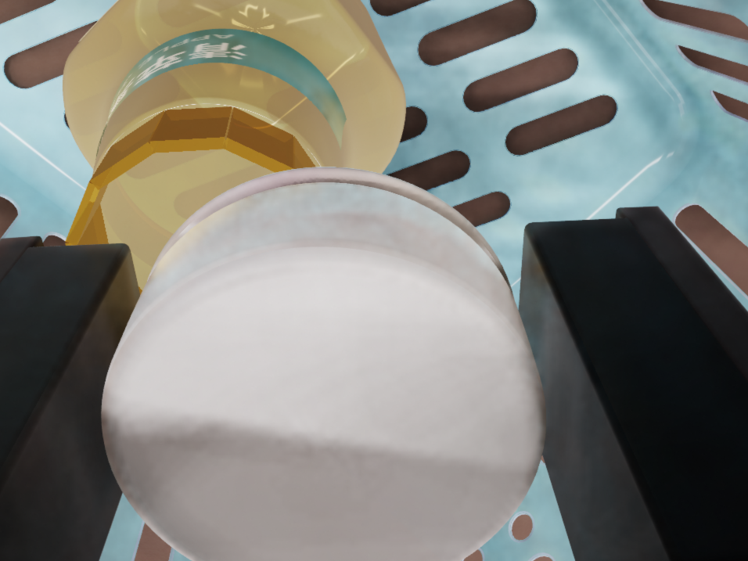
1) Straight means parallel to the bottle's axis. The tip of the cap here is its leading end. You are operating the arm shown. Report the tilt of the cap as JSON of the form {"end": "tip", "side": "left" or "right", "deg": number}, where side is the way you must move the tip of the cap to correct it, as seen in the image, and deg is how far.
{"end": "tip", "side": "left", "deg": 4}
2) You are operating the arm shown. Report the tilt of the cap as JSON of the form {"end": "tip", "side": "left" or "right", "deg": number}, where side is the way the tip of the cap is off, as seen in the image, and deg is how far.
{"end": "tip", "side": "right", "deg": 4}
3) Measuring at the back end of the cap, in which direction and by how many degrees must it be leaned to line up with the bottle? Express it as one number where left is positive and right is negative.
-4°
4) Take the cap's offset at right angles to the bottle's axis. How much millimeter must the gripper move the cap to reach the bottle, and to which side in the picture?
14.4 mm to the left
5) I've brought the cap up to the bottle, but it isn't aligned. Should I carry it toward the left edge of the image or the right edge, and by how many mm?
The left edge, 14.4 mm
